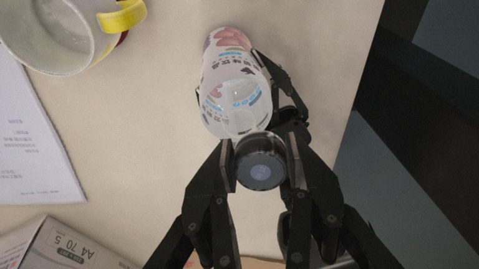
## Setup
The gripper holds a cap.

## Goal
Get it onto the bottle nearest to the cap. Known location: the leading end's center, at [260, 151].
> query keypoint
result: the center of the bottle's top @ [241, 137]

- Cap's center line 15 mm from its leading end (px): [260, 166]
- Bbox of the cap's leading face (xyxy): [234, 129, 285, 171]
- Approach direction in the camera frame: [-0.10, -0.61, 0.78]
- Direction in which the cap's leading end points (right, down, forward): [0.05, -0.53, 0.85]
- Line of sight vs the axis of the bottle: 39°
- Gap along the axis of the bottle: 35 mm
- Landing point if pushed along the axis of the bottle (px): [252, 119]
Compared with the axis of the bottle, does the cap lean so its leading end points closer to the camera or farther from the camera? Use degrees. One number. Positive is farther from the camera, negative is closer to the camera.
+8
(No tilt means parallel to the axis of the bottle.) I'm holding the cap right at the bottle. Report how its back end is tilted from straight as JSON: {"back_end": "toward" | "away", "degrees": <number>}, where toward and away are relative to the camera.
{"back_end": "toward", "degrees": 8}
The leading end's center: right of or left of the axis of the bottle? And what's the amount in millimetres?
10 mm right
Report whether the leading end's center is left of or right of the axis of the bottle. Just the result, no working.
Right
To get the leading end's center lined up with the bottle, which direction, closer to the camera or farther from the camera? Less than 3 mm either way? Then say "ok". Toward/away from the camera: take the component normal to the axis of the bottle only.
Farther
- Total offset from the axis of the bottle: 18 mm
